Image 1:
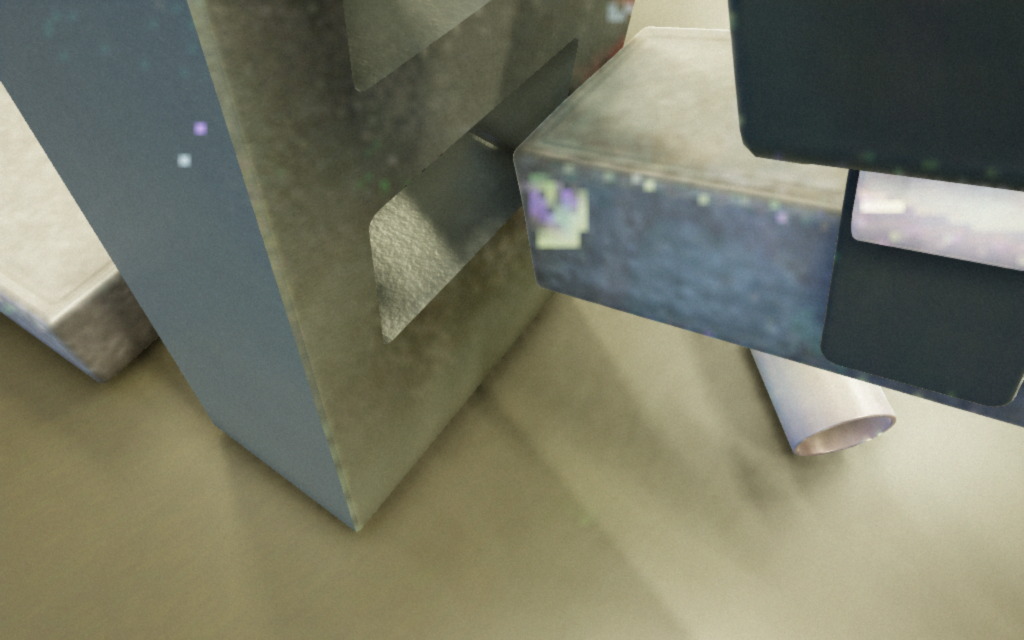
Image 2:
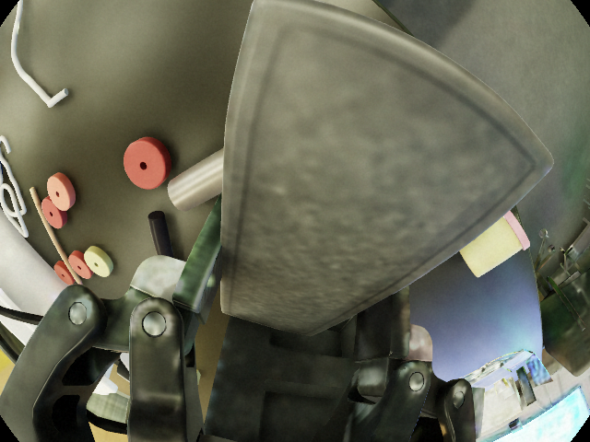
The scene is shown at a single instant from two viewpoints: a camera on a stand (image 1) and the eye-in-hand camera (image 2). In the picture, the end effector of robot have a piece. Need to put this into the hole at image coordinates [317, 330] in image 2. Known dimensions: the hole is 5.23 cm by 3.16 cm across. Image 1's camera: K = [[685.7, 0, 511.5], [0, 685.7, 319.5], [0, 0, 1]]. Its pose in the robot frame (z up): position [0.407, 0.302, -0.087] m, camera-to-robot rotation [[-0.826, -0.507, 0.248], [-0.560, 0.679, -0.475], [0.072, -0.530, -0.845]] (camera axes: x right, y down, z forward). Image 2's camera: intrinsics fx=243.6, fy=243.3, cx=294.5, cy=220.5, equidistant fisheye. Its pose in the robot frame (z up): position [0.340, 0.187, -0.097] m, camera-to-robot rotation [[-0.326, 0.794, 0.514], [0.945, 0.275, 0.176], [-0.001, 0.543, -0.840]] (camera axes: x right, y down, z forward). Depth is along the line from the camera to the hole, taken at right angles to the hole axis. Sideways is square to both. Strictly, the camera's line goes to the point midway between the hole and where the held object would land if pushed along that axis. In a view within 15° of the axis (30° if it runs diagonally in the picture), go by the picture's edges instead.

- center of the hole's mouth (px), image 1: (481, 191)
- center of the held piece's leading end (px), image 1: (588, 152)
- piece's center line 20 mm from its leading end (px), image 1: (687, 168)
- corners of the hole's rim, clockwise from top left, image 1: (367, 219), (580, 31), (553, 173), (383, 350)
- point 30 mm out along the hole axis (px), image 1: (643, 282)
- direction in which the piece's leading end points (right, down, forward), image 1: [-0.82, -0.27, 0.51]
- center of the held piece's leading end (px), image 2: (272, 301)
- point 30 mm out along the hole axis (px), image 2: (341, 298)
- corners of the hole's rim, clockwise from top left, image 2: (274, 298), (354, 315), (360, 359), (268, 345)
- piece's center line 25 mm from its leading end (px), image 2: (282, 286)
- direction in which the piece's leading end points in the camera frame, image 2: [-0.27, 0.57, 0.78]
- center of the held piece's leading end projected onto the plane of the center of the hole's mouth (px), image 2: (269, 307)
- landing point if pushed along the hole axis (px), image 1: (564, 139)

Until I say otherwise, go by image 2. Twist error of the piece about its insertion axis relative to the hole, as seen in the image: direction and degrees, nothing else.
clockwise 2.1°

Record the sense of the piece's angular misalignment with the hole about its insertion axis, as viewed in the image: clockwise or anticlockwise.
clockwise

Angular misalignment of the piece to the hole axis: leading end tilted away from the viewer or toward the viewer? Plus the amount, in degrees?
away, 19.3 degrees

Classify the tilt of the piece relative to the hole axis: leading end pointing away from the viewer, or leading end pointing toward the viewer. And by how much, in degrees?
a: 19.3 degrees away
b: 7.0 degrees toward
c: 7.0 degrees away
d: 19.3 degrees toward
a

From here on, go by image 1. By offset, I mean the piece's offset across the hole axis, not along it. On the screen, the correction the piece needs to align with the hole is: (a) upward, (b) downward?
(b) downward

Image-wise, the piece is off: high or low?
High
